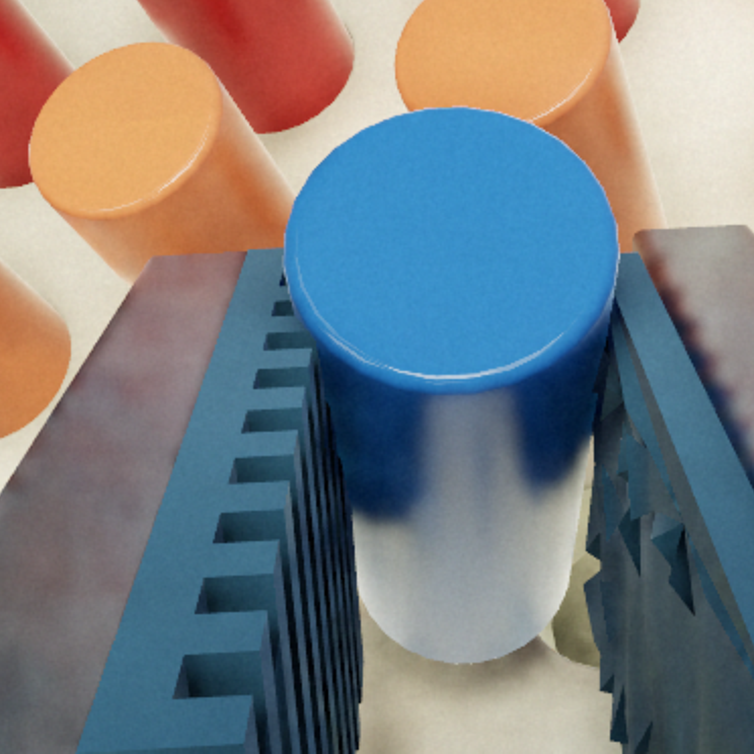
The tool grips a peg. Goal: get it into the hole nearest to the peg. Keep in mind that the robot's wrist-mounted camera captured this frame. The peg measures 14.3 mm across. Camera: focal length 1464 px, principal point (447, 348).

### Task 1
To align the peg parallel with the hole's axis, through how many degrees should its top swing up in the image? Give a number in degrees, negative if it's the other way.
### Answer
-1

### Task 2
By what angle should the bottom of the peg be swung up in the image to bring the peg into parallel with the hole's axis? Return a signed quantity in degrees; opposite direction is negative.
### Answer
1

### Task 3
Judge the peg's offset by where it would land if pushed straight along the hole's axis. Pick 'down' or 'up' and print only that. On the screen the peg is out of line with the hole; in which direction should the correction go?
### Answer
up

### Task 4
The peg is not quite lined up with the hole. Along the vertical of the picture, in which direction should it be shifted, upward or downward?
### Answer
Upward

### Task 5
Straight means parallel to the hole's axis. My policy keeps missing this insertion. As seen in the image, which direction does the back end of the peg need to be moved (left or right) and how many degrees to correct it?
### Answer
Left, 14 degrees
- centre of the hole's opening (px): (612, 571)
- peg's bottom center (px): (462, 560)
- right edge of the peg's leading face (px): (570, 560)
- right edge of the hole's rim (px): (710, 563)
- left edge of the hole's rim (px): (517, 579)
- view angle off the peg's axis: 20°
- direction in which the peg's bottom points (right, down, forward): [0.02, 0.47, 0.88]
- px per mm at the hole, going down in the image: 13.3
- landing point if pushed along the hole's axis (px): (501, 606)
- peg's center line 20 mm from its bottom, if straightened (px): (368, 446)
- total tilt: 14°
